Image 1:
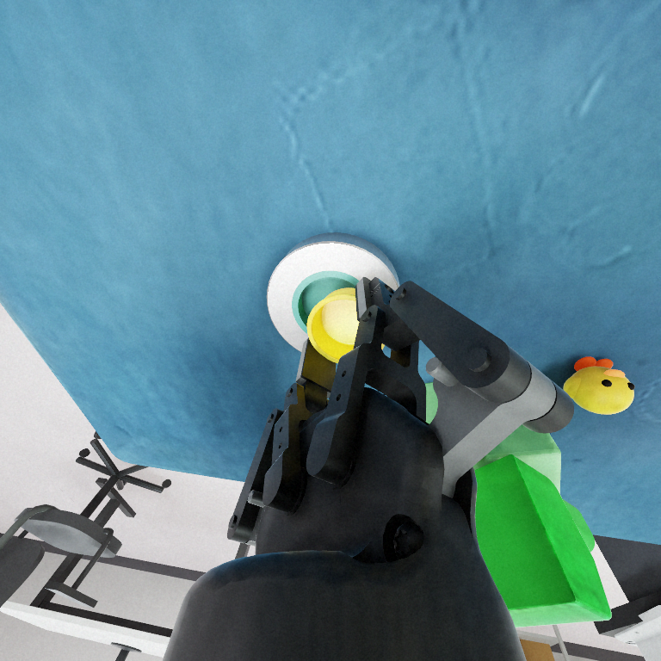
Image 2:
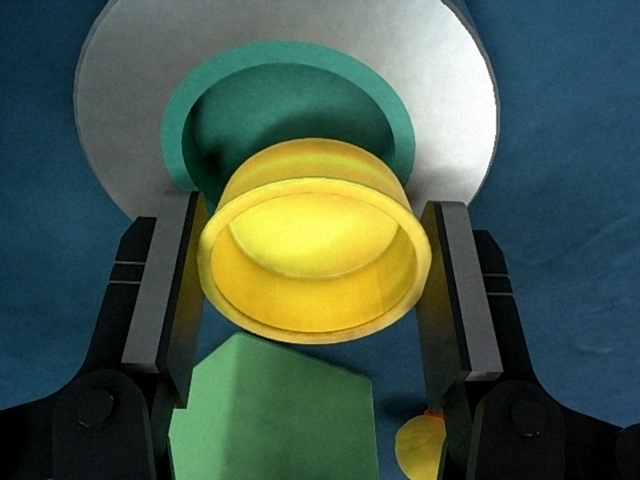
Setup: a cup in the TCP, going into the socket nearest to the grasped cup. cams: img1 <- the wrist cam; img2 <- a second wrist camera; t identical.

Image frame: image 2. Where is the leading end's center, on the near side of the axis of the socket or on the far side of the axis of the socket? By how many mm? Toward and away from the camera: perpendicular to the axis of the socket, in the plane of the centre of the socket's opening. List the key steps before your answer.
Image 2: leading end at (314, 215), socket at (289, 160)
Image 1: leading end at (350, 318), socket at (332, 310)
Let g be the gap along the axis, d the offset away from image 2's camera, and s the offset to the right in image 2
s ≈ 6.1 mm
In image 2 it looks 11.7 mm out along the axis: 0.63 g + 0.77 d - 0.03 s = 11.7
In image 1 it looks 12.5 mm across the axis (right is positive): 0.92 d + 0.4 s = 12.5
Solving: g = 5.5 mm, d = 10.9 mm
Answer: far side, 10.9 mm
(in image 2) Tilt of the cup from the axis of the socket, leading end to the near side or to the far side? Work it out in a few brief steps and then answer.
Leading end at (314, 215)
10 mm back along its center line: (314, 245)
If it were straight, that would be at (313, 248)
The difference has a component of 2.7 px to the near side
At about 3.09 px/mm, that's 2.7 / 3.09 = 0.9 mm
Its rear end leans asin(0.9 / 10) = 5° that way, so its leading end points to the far side
Answer: far side
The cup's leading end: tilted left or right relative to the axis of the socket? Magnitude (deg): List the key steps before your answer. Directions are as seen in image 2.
Leading end at (314, 215)
10 mm back along its center line: (314, 245)
If it were straight, that would be at (313, 248)
The difference has a component of 0.5 px right
At about 4.69 px/mm, that's 0.5 / 4.69 = 0.1 mm
Its rear end leans asin(0.1 / 10) = 1° that way, so its leading end points left
Answer: left, 1°
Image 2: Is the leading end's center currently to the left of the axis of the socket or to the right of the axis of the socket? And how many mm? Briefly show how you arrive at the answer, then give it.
Leading end at (314, 215), socket at (289, 160)
Gap along the axis ≈ 5.4 mm
Pushed straight in, it lands at (314, 198)
Its miss has a component of 27.1 px right
Scale that way ≈ 4.43 px/mm
Offset = 27.1 / 4.43 = 6.1 mm
Answer: right, 6.1 mm
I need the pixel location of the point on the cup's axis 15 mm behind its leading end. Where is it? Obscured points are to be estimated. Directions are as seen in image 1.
(346, 329)
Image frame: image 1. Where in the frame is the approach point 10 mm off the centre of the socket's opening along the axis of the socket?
(330, 318)
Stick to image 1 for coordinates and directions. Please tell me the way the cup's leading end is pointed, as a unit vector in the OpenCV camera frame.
[0.20, -0.49, 0.85]
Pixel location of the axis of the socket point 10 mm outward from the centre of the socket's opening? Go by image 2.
(286, 191)
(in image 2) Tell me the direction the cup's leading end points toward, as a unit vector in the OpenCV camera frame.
[-0.01, -0.68, 0.73]
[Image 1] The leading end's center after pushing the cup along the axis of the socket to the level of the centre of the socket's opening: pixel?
(351, 313)
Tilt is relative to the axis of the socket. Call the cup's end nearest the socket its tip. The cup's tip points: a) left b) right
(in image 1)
b
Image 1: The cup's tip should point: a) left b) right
a
